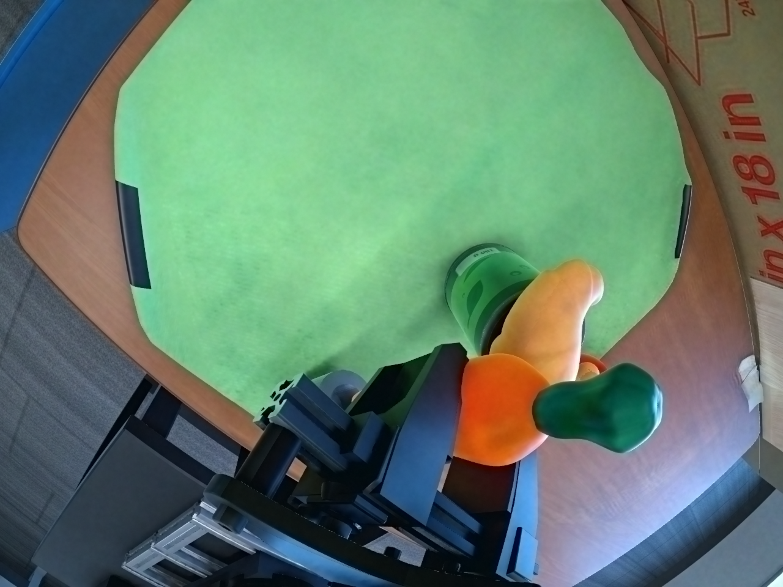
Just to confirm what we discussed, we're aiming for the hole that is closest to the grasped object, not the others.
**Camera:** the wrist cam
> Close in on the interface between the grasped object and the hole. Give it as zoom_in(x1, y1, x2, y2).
zoom_in(290, 340, 390, 440)
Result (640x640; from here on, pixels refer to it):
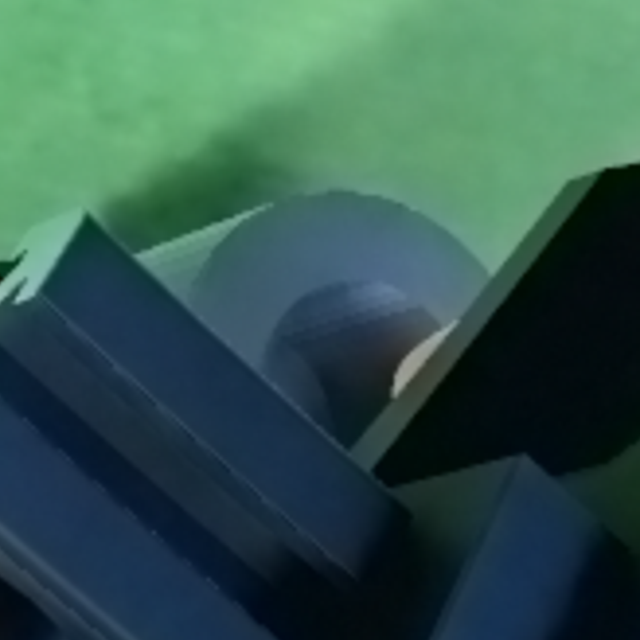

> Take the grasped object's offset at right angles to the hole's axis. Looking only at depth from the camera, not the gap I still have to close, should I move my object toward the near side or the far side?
Toward the far side.

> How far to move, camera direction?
3.4 mm away from the camera.
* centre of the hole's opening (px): (369, 404)
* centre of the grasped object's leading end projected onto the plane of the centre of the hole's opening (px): (331, 416)
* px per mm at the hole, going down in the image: 14.2

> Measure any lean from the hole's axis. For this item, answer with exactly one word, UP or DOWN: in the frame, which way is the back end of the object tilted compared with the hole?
DOWN

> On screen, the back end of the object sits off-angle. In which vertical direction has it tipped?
Down

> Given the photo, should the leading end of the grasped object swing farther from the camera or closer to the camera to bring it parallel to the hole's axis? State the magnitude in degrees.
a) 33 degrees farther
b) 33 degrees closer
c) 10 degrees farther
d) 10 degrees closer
d

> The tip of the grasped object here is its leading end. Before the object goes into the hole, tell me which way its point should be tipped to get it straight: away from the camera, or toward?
Toward
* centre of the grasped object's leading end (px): (426, 392)

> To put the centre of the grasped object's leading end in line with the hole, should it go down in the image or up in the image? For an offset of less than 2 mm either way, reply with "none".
none

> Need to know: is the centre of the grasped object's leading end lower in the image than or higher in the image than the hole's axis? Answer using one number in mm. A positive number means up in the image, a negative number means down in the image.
-0.1
